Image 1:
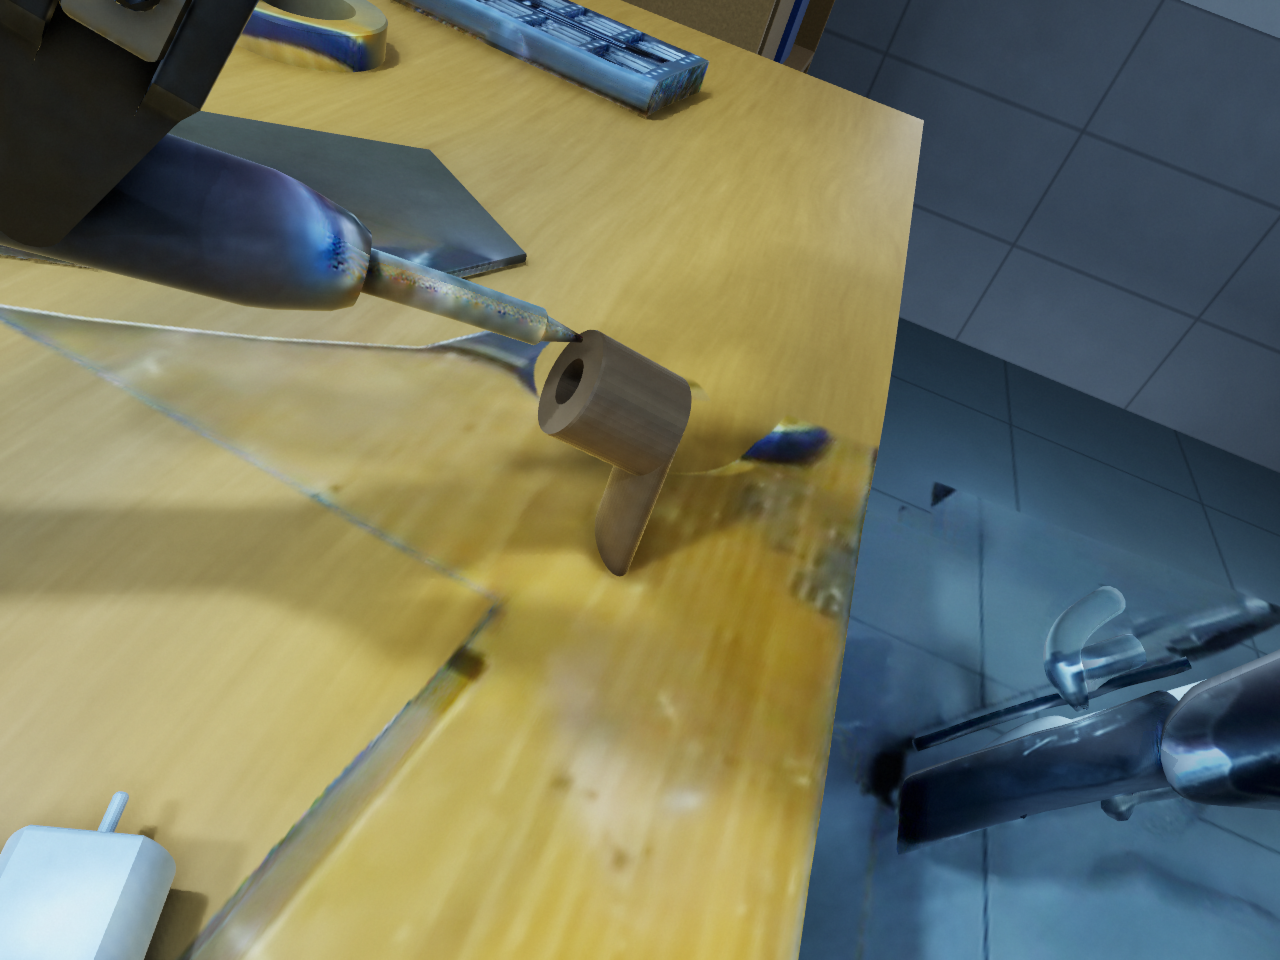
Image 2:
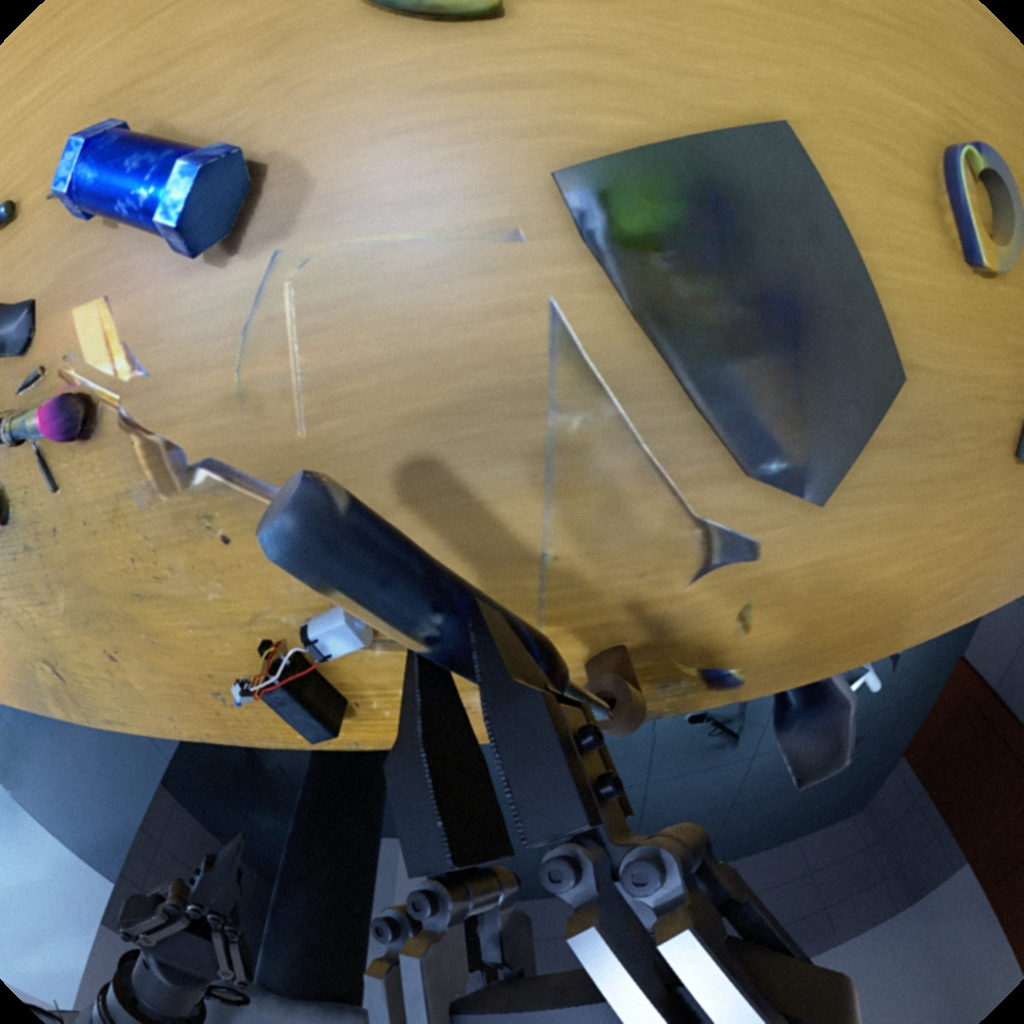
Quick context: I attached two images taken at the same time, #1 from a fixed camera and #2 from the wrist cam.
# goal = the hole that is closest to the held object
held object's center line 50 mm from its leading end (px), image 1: (295, 258)
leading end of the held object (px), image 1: (582, 339)
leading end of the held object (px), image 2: (612, 718)
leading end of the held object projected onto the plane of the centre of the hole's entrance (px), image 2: (615, 719)
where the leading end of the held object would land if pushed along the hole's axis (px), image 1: (593, 345)
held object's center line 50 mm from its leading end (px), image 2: (529, 670)

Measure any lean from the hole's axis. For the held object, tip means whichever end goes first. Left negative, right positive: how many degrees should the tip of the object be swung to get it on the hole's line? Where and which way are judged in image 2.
-9°

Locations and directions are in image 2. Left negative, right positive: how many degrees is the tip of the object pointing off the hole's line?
9°
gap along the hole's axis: 2.4 mm
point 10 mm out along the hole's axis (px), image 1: (523, 358)

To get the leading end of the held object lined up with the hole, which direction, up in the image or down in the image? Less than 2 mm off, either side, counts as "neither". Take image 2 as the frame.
up

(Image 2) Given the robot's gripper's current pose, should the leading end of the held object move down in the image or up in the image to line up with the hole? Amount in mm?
up, 7.4 mm

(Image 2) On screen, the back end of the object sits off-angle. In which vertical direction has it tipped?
Up
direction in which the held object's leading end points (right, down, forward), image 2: [0.62, 0.57, 0.54]
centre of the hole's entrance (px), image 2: (603, 701)
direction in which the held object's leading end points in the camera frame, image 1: [0.85, 0.17, 0.50]
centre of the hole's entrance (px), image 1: (569, 381)
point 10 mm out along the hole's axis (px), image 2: (594, 696)
